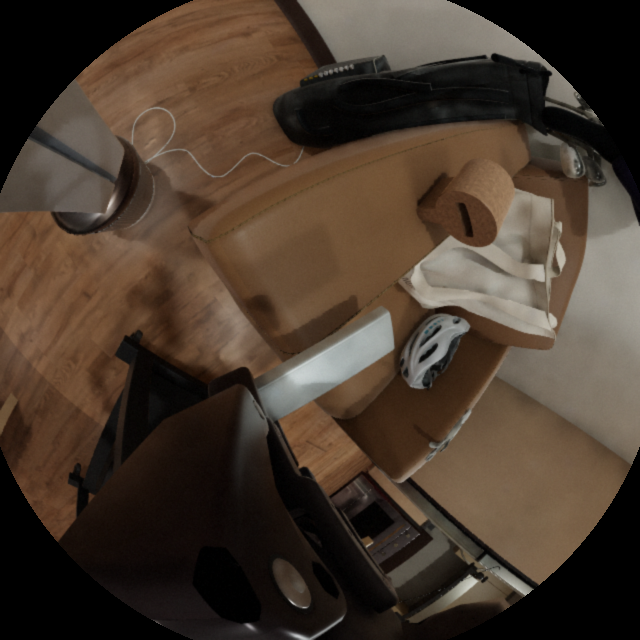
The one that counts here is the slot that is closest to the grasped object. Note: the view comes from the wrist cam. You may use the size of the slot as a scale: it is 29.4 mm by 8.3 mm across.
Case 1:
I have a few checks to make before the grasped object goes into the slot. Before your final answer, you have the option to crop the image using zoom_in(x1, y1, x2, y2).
zoom_in(170, 170, 530, 530)
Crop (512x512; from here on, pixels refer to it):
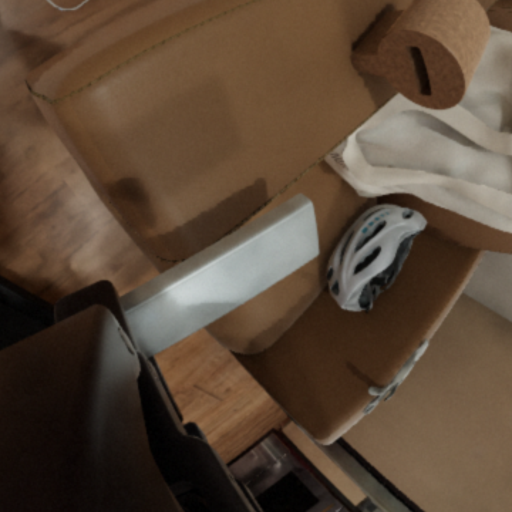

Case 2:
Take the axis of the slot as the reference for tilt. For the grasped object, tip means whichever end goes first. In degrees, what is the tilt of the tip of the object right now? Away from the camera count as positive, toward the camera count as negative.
+12°
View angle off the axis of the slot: 46°
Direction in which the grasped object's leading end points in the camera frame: [0.86, -0.48, 0.18]

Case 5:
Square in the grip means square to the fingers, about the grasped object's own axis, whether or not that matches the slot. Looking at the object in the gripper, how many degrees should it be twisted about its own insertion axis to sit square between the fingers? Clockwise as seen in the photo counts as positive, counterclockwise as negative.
-6°
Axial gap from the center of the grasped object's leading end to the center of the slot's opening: 94.6 mm
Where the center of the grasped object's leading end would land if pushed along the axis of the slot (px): [421, 72]
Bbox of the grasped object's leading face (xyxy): [301, 194, 319, 254]
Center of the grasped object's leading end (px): [311, 226]
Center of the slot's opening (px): [420, 71]
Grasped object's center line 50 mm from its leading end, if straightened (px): [225, 329]
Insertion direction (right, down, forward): [0.65, -0.76, 0.07]

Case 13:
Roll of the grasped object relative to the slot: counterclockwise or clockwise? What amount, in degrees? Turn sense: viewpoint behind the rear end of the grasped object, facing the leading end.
Clockwise, 2°
